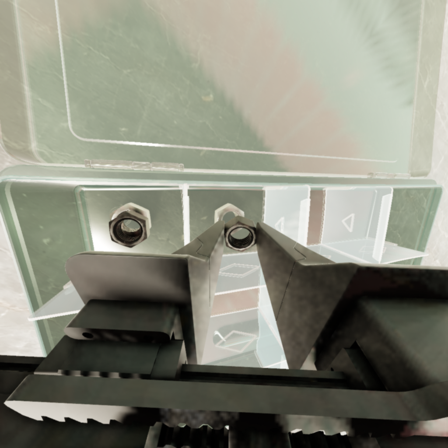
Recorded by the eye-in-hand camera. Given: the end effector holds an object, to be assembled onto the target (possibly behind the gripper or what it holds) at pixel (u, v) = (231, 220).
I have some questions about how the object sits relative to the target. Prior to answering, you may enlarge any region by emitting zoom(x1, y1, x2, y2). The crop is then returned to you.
zoom(180, 170, 280, 270)
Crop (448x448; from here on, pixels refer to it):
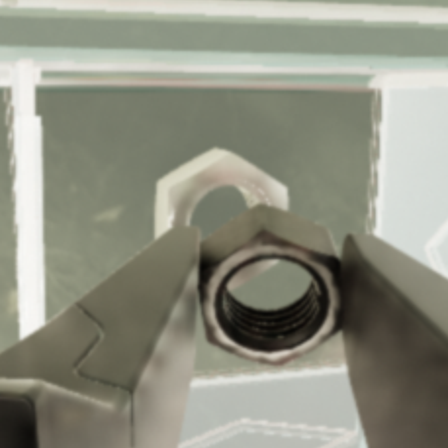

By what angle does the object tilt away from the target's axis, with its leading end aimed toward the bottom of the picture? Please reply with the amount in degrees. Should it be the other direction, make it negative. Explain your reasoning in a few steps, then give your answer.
Leading end at [266, 267]
10 mm back along its center line: [270, 300]
If it were straight, that would be at [290, 283]
The difference has a component of 16.3 px toward the bottom of the picture
At about 6.55 px/mm, that's 16.3 / 6.55 = 2.5 mm
Its tail end leans asin(2.5 / 10) = 14° that way, so its leading end points toward the top of the picture
So: -14

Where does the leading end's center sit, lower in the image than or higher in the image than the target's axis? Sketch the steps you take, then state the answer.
Leading end at [266, 267], target at [229, 225]
Gap along the axis ≈ 17.7 mm
Pushed straight on, it lands at [232, 244]
Its miss has a component of 18.9 px toward the bottom of the picture
Scale that way ≈ 5.35 px/mm
Offset = 18.9 / 5.35 = 3.5 mm
So: Lower

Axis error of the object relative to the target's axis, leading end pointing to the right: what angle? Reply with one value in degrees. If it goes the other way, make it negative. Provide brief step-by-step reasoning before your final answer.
Leading end at [266, 267]
10 mm back along its center line: [270, 300]
If it were straight, that would be at [290, 283]
The difference has a component of 17.8 px to the left
At about 6.35 px/mm, that's 17.8 / 6.35 = 2.8 mm
Its tail end leans asin(2.8 / 10) = 16° that way, so its leading end points to the right
So: +16

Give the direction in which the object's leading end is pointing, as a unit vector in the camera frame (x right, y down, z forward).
[0.02, -0.45, 0.89]

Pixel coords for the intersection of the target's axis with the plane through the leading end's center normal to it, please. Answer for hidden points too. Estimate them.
[264, 245]
